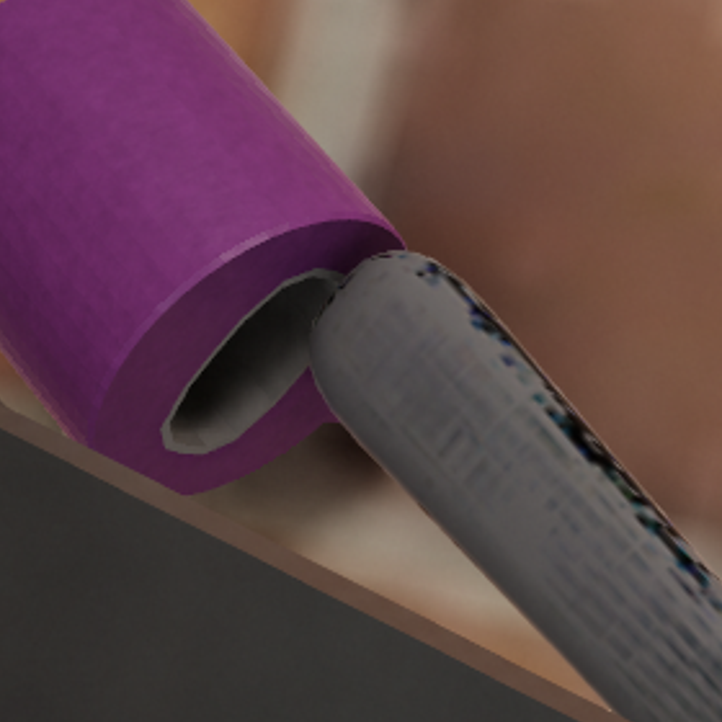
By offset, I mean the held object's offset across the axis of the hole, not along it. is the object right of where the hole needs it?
yes
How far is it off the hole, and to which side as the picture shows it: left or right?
9.5 mm to the right
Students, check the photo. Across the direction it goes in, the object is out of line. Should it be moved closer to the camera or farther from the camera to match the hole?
Farther
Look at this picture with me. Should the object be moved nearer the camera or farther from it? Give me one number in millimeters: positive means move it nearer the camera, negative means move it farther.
-2.6 mm
